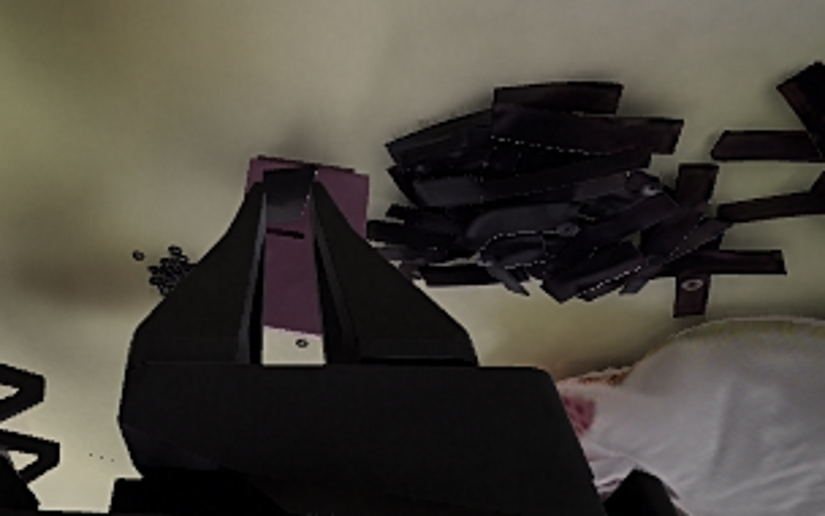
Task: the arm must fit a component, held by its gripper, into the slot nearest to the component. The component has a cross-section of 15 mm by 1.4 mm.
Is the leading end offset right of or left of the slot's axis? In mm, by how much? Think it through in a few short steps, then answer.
Leading end at (280, 220), slot at (284, 232)
Gap along the axis ≈ 12.4 mm
Pushed straight in, it lands at (279, 227)
Its miss has a component of 5.0 px left
Scale that way ≈ 2.58 px/mm
Offset = 5.0 / 2.58 = 1.9 mm
Answer: 1.9 mm left
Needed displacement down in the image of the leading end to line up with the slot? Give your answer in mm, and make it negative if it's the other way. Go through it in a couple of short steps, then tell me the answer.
Leading end at (280, 220), slot at (284, 232)
Gap along the axis ≈ 12.4 mm
Pushed straight in, it lands at (279, 227)
Its miss has a component of 5.7 px up in the image
Scale that way ≈ 2.55 px/mm
Offset = 5.7 / 2.55 = 2.2 mm
Answer: 2.2
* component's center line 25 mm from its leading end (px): (283, 202)
